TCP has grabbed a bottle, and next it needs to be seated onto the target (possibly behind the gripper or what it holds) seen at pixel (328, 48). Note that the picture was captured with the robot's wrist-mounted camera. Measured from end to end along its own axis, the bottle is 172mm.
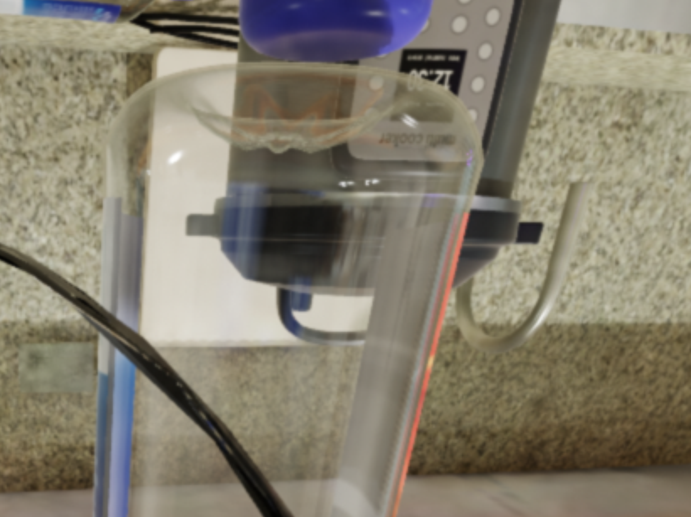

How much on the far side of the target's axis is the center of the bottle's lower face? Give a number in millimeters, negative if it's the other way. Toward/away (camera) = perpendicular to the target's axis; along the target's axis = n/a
0.6
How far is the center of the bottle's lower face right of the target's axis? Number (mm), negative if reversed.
-5.7
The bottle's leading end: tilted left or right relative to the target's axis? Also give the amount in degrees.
right, 1 degree
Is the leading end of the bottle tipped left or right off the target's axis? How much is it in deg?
right, 1 degree
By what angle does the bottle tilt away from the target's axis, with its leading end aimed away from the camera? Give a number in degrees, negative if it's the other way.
3
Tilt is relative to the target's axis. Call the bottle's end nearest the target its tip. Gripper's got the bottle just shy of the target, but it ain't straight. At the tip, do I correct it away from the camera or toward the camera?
Toward
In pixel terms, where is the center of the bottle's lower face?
(288, 96)
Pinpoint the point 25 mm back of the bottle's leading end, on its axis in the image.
(267, 257)
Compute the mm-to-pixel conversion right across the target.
6.1
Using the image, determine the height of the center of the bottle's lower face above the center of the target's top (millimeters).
6.4 mm
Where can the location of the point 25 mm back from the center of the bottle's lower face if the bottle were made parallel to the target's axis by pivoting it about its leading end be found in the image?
(269, 257)
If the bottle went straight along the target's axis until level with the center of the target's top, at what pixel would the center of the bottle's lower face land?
(293, 49)
